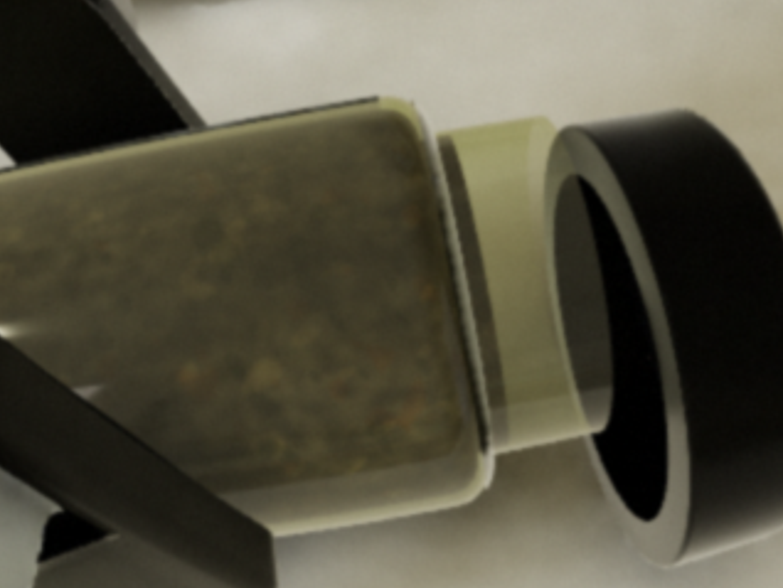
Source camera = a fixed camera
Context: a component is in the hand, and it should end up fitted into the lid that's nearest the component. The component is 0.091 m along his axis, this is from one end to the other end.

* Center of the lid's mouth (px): [602, 349]
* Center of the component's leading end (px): [564, 274]
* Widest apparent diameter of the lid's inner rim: 355 px
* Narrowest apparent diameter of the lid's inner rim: 86 px
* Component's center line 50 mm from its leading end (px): [116, 352]
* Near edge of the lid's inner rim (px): [656, 349]
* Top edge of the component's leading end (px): [533, 121]
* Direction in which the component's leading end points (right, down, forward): [0.97, -0.17, 0.17]
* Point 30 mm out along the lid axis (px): [299, 410]
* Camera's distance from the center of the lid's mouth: 8.1 cm

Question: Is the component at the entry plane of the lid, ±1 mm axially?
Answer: Yes
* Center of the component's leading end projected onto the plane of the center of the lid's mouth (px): [568, 273]

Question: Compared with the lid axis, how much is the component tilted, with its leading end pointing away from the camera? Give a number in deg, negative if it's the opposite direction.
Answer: -1

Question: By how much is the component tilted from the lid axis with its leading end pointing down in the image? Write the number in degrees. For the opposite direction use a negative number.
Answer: 1

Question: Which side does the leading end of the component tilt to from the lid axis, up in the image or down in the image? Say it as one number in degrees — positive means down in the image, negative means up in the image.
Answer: 1

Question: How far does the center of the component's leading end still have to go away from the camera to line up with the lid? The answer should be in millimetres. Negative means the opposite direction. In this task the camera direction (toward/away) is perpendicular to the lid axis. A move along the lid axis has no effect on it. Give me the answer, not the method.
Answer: -7.8

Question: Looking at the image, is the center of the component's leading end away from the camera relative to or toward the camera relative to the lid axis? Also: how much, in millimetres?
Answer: Away, 7.8 mm
